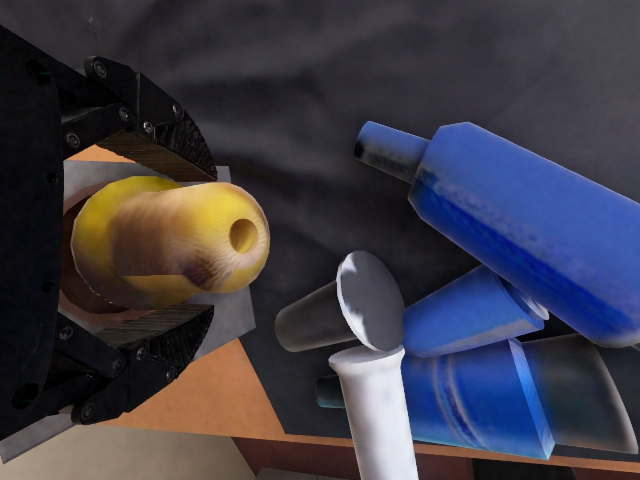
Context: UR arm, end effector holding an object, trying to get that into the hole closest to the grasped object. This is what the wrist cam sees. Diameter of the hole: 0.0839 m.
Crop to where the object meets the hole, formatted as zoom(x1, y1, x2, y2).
zoom(0, 40, 320, 360)
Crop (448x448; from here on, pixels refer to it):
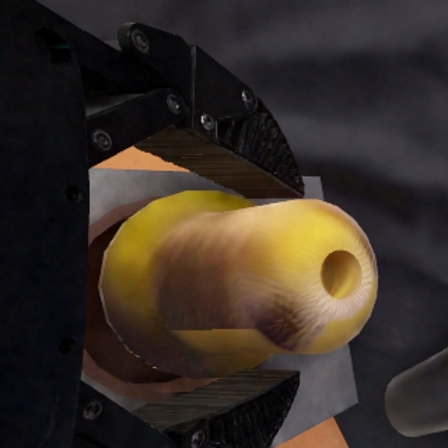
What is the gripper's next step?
Move the object 5.6 mm toward the bottom of the picture and 6.4 mm to the near side. Then push it straight in.
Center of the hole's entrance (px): [193, 297]
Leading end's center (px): [218, 284]
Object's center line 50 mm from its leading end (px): [276, 279]
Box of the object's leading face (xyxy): [99, 192, 301, 377]
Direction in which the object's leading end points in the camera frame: [-0.79, 0.04, 0.61]
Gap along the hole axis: 11.3 mm
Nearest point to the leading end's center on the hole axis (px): [204, 297]
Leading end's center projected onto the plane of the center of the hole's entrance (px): [207, 285]
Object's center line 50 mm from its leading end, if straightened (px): [278, 279]
